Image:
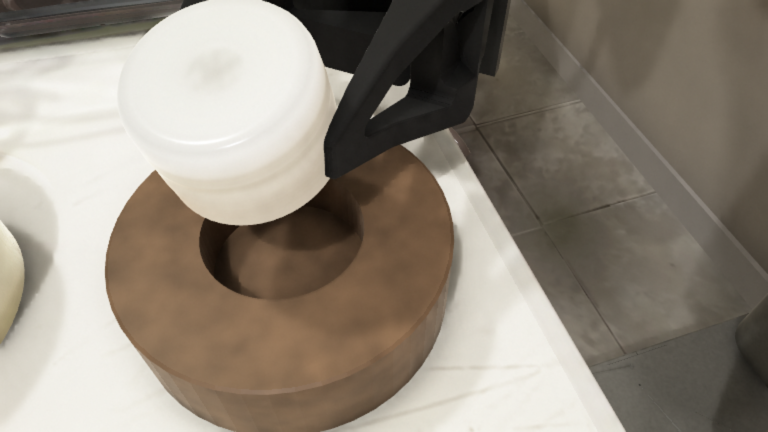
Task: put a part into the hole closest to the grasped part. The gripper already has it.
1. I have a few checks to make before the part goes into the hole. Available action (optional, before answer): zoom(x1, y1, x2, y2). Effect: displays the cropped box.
zoom(0, 0, 430, 430)
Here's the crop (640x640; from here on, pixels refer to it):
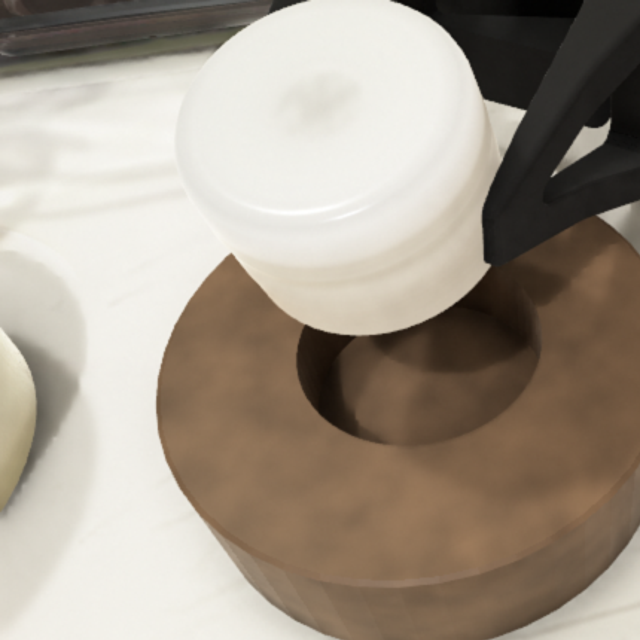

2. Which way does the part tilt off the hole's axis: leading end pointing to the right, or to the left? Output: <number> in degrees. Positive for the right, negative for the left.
+9

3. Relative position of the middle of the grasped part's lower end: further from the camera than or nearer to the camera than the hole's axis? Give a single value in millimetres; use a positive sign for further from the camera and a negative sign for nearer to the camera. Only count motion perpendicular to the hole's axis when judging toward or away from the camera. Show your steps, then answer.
Leading end at [379, 215], hole at [420, 340]
Gap along the axis ≈ 33.3 mm
Pushed straight in, it lands at [404, 320]
Its miss has a component of 23.3 px further from the camera
Scale that way ≈ 3.35 px/mm
Offset = 23.3 / 3.35 = 7.0 mm
=> +7.0

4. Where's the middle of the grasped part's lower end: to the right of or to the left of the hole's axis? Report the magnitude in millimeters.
2.3 mm left

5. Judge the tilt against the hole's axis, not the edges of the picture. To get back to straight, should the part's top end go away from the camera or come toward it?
Away

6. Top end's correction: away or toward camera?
away
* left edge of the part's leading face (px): [250, 254]
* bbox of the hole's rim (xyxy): [297, 252, 542, 445]
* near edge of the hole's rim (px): [444, 440]
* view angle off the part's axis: 37°
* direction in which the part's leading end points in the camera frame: [0.10, 0.44, 0.89]
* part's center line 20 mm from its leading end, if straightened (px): [359, 136]
